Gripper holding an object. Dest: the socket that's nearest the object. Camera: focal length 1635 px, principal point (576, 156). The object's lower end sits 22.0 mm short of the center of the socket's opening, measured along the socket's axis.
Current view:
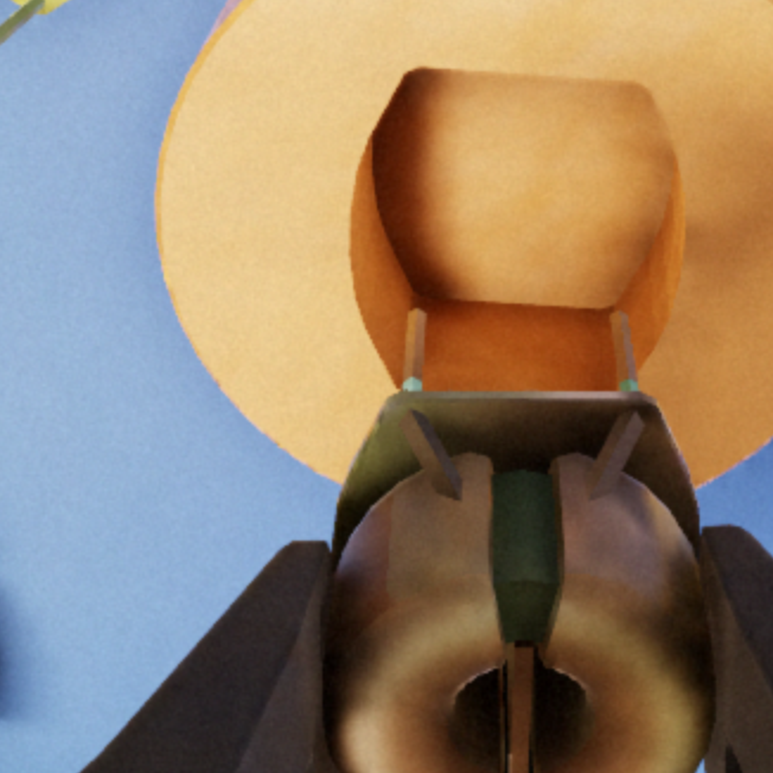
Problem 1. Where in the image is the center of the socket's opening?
(516, 245)
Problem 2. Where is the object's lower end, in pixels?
(513, 463)
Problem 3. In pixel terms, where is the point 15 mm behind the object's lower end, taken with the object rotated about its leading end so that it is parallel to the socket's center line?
(505, 589)
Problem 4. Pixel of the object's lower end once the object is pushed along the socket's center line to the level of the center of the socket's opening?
(522, 317)
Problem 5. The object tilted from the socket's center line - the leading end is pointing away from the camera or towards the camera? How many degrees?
0.6° away
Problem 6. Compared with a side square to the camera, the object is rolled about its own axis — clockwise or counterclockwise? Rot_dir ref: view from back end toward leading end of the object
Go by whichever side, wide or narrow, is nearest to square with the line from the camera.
Clockwise
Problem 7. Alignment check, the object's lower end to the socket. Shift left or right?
Left
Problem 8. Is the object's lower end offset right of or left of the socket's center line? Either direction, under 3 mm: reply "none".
none
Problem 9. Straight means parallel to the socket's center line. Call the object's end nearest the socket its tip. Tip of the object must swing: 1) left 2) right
2
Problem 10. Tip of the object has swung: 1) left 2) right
1
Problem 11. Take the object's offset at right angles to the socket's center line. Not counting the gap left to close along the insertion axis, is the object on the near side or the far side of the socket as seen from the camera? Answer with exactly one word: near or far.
far
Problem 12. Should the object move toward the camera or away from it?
toward
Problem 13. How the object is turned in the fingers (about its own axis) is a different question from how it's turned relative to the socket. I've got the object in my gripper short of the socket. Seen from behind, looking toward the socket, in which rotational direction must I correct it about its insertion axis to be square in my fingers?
Counter-clockwise
